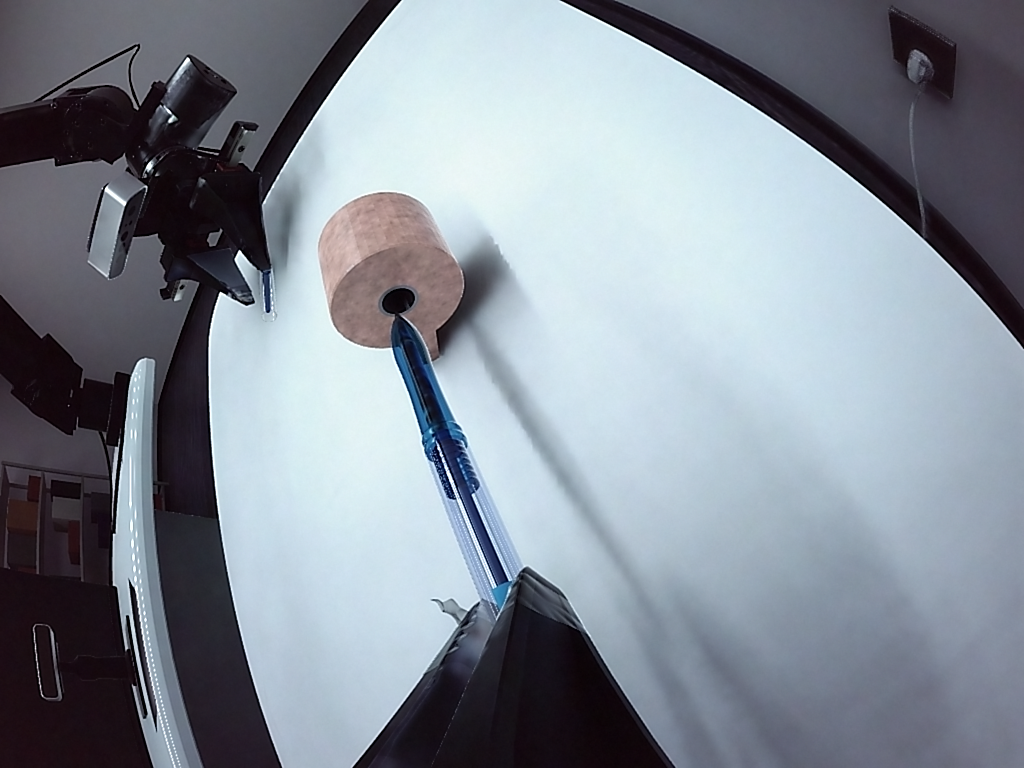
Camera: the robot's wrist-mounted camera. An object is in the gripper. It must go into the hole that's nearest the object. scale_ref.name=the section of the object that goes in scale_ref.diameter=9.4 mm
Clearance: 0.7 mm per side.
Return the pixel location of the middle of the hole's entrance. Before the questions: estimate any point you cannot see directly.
(398, 301)
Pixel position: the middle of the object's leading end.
(395, 311)
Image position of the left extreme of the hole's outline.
(382, 307)
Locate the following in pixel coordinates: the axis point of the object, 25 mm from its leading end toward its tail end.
(414, 363)
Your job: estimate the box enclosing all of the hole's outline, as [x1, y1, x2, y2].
[381, 288, 415, 314]
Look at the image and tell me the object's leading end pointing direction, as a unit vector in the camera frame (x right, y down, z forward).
[-0.38, -0.67, 0.63]
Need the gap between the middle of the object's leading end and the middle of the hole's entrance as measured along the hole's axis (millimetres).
2.0
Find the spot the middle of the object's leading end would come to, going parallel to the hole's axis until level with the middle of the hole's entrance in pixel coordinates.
(394, 307)
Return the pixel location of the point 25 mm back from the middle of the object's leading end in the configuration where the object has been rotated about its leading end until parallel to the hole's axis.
(417, 372)
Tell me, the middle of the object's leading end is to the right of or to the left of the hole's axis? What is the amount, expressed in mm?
1.9 mm left
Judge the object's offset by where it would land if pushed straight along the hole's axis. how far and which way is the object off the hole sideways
1.9 mm left
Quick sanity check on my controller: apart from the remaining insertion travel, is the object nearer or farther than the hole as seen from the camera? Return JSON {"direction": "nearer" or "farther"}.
{"direction": "farther"}
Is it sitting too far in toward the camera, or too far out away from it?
Too far out away from it
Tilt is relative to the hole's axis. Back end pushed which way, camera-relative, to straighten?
Away from the camera.
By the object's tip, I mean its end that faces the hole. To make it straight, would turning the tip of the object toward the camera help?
Yes
